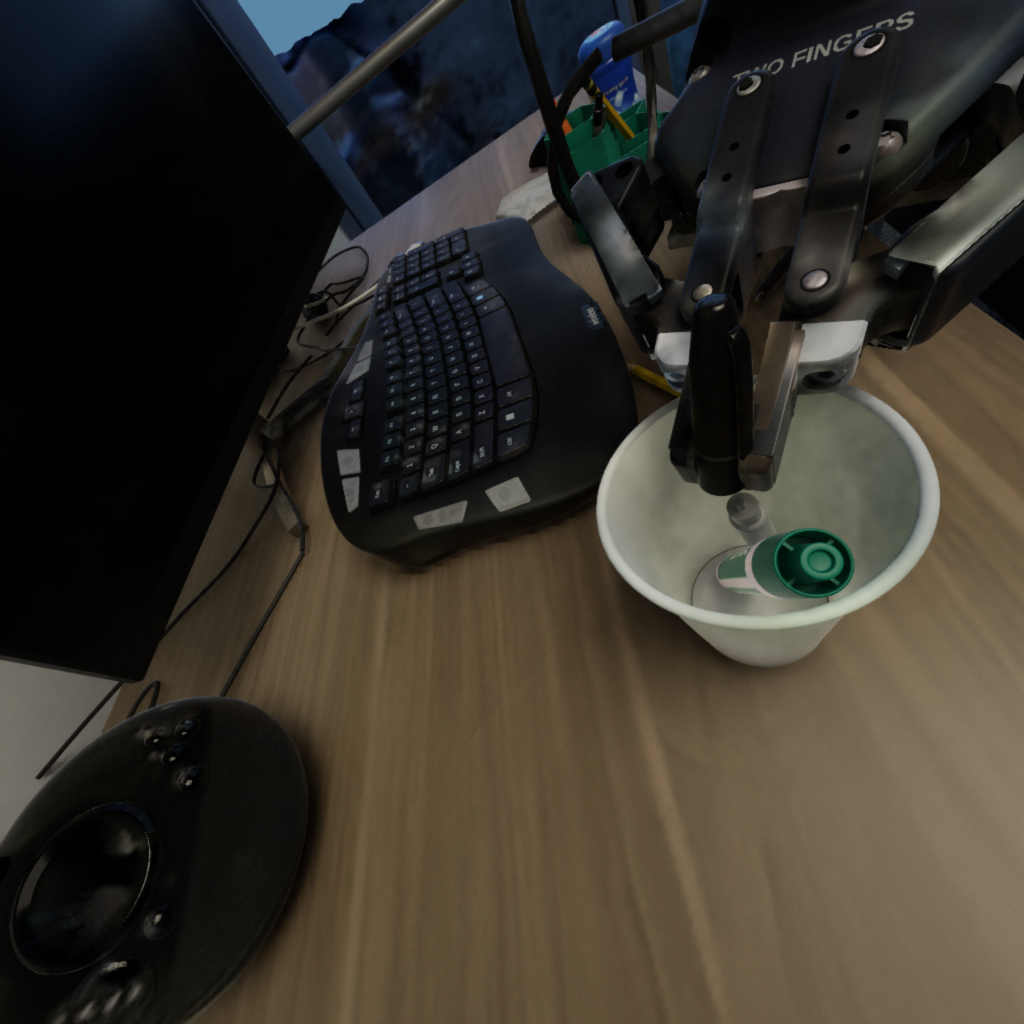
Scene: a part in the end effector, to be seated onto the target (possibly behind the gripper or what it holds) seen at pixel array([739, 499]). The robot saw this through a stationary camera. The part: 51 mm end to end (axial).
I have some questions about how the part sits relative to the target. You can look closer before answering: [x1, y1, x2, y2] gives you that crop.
[620, 360, 840, 580]
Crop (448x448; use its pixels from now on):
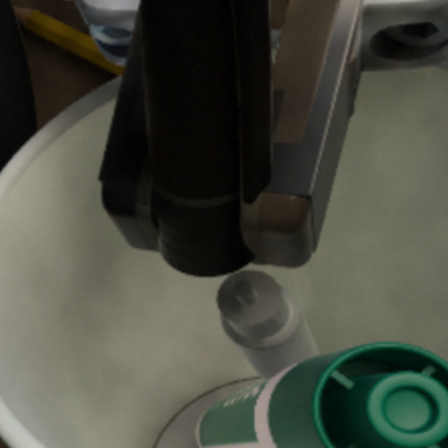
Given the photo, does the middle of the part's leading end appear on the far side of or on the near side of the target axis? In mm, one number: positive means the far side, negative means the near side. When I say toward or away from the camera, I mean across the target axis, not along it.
-5.1
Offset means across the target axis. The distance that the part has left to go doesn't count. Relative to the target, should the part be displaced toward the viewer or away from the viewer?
Away from the viewer
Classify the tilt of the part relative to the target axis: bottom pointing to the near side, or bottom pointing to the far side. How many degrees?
6 degrees to the near side
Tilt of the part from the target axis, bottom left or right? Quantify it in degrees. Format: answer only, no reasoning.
4 degrees left
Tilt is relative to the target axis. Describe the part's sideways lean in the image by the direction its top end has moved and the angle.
Right, 4°
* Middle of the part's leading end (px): (209, 241)
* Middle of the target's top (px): (242, 284)
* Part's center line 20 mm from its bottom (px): (203, 127)
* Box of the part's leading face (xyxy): [159, 206, 262, 277]
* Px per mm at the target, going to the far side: 5.7
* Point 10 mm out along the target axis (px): (237, 247)
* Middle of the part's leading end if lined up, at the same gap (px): (231, 206)
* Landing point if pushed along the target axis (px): (222, 316)
